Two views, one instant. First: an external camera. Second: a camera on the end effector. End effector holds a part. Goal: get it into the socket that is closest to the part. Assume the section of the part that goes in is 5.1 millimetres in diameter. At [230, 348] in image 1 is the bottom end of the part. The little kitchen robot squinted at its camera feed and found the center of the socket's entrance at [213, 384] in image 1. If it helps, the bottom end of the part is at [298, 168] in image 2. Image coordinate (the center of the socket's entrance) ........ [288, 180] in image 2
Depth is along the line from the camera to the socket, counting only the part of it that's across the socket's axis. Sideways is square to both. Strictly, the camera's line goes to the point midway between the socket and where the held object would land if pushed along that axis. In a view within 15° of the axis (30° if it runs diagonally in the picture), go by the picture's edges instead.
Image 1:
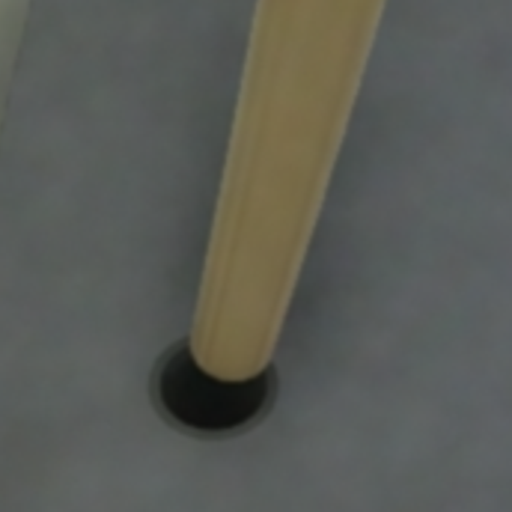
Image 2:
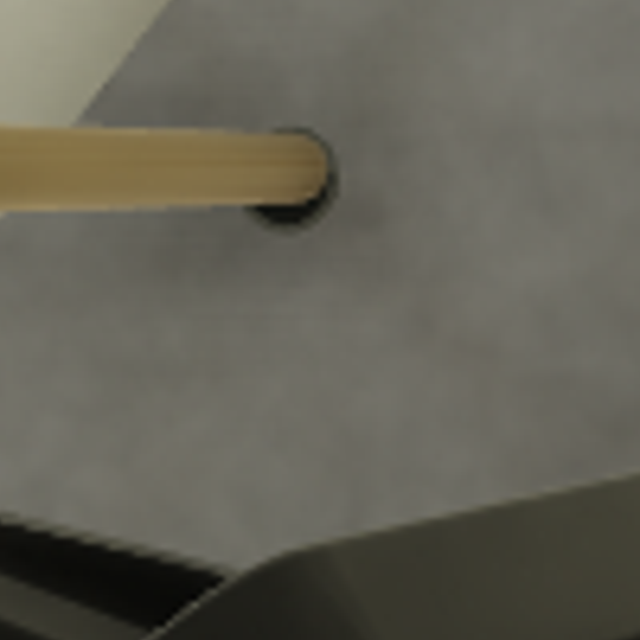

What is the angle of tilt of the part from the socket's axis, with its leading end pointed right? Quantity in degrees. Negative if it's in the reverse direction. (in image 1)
-6
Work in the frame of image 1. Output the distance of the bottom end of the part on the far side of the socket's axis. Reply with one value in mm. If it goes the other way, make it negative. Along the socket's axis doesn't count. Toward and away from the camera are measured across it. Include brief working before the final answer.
Image 1: leading end at [230, 348], socket at [213, 384]
Image 2: leading end at [298, 168], socket at [288, 180]
Let g be the gap along the axis, d the offset away from image 1's camera, and s the offset to the right in image 1
s ≈ 1.0 mm
In image 1 it looks 2.2 mm out along the axis: 0.54 g + 0.84 d - 0.01 s = 2.2
In image 2 it looks -1.1 mm across the axis (down is positive): -0.99 d + 0.13 s = -1.1
Solving: g = 2.2 mm, d = 1.2 mm
=> 1.2
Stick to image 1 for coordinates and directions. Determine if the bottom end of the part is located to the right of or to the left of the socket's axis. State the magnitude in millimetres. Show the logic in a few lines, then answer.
Leading end at [230, 348], socket at [213, 384]
Gap along the axis ≈ 2.1 mm
Pushed straight in, it lands at [230, 367]
Its miss has a component of 16.7 px right
Scale that way ≈ 16.37 px/mm
Offset = 16.7 / 16.37 = 1.0 mm
=> 1.0 mm right
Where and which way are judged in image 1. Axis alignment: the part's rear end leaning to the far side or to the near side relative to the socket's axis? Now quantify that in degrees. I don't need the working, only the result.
8° to the near side
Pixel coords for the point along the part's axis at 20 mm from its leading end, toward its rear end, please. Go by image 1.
[276, 174]
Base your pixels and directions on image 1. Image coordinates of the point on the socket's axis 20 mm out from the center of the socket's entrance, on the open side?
[210, 174]
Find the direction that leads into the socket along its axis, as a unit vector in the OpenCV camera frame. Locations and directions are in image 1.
[0.04, 0.77, 0.64]
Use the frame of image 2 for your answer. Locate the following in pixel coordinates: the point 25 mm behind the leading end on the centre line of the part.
[175, 168]
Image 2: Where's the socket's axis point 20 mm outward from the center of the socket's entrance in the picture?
[189, 128]
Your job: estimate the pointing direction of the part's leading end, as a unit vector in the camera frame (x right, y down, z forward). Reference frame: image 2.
[0.37, 0.15, 0.92]
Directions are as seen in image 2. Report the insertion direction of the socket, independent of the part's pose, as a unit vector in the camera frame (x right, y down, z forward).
[0.38, 0.33, 0.87]
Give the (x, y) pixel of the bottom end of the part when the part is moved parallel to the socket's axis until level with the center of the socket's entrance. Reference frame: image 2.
[307, 173]
